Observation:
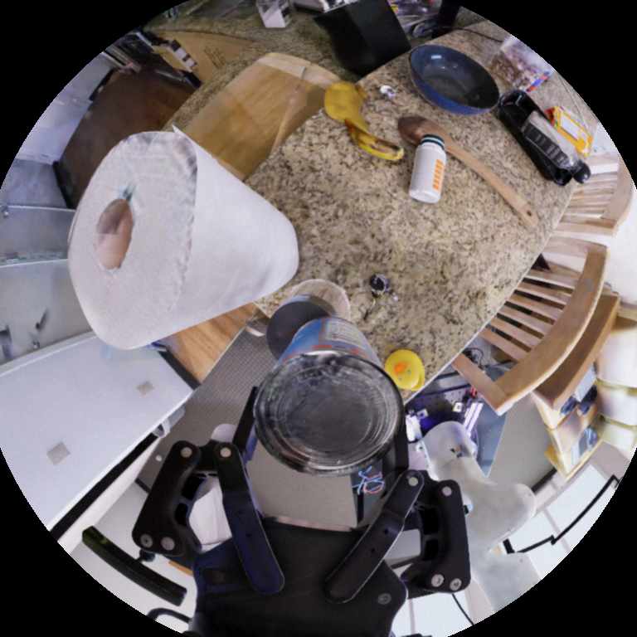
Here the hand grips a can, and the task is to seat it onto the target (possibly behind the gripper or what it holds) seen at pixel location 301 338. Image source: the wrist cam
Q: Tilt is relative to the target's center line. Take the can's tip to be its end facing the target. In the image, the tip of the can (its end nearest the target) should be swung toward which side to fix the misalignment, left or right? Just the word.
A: right
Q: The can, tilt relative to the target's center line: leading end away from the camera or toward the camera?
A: away
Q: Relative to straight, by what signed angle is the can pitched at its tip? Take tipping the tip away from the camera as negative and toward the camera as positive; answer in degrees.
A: -5°
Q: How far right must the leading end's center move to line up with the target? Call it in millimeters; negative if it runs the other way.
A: -31.5
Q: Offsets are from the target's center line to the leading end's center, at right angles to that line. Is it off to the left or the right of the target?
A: right
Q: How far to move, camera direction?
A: 2.2 mm toward the camera.
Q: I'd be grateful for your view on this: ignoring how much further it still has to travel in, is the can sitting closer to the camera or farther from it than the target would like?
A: farther
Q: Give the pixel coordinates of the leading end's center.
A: (329, 356)
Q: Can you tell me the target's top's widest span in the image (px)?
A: 73 px
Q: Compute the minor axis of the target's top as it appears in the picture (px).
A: 69 px
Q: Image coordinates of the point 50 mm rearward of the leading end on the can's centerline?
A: (329, 377)
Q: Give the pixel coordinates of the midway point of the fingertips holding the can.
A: (329, 397)
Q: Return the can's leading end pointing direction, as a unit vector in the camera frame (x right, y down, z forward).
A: [0.05, -0.14, 0.99]
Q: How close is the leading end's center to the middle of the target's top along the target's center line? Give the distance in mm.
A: Unclear from this far: roughly 0 to 21 mm. A closer look would help.
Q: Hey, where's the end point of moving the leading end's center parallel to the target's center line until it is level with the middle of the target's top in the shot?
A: (330, 351)
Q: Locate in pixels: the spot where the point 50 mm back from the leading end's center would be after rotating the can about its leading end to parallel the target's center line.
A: (325, 381)
